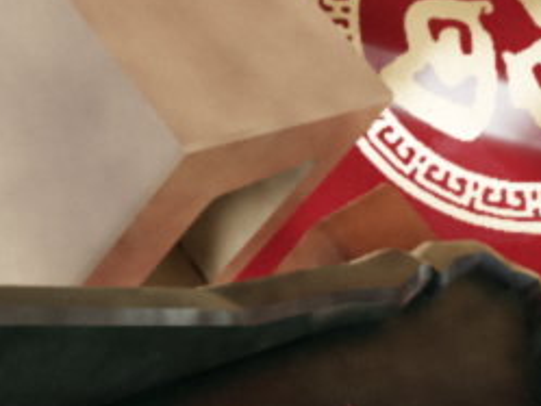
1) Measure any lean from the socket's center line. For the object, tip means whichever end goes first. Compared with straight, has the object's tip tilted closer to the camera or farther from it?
Farther from the camera.
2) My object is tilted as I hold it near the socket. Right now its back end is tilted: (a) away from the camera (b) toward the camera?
b
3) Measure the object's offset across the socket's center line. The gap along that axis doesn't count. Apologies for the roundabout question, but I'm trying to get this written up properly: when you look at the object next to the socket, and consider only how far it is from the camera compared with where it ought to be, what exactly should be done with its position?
Move it closer to the camera
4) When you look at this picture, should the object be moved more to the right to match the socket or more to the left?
left
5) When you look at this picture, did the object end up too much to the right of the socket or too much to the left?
right
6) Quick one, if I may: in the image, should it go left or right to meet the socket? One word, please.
left
